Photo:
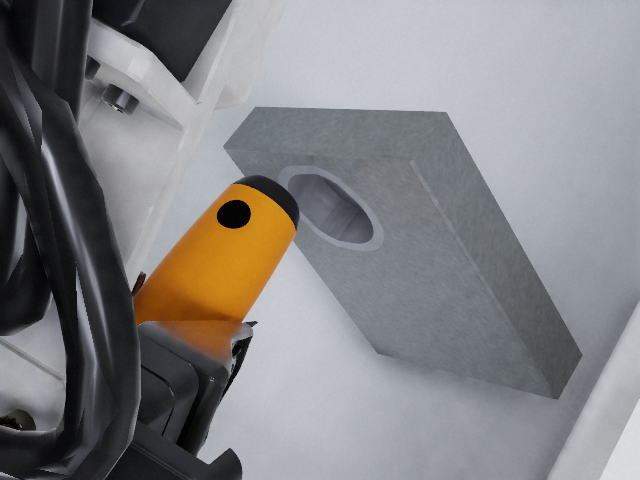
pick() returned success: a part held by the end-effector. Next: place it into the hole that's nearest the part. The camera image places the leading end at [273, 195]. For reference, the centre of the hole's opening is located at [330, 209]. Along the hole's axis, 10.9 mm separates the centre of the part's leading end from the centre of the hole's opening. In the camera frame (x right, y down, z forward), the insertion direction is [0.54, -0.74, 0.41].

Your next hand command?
Shift the part 14.9 mm right and 8.4 mm farther from the camera. Then push it straight in.
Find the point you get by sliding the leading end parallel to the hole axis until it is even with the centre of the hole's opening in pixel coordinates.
[295, 166]
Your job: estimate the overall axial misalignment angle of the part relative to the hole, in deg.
1°
